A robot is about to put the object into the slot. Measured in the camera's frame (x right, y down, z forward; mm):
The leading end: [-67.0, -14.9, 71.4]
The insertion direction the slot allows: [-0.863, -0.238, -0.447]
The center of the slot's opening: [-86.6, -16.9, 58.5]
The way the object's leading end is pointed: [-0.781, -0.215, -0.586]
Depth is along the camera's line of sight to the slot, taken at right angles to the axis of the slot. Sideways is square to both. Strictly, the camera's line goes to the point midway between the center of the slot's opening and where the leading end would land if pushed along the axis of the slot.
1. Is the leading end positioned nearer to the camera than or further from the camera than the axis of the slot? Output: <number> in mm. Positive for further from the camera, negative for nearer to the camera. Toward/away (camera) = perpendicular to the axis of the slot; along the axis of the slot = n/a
+2.7

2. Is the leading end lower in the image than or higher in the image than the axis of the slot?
higher

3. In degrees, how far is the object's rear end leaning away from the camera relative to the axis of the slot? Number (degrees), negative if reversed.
+9
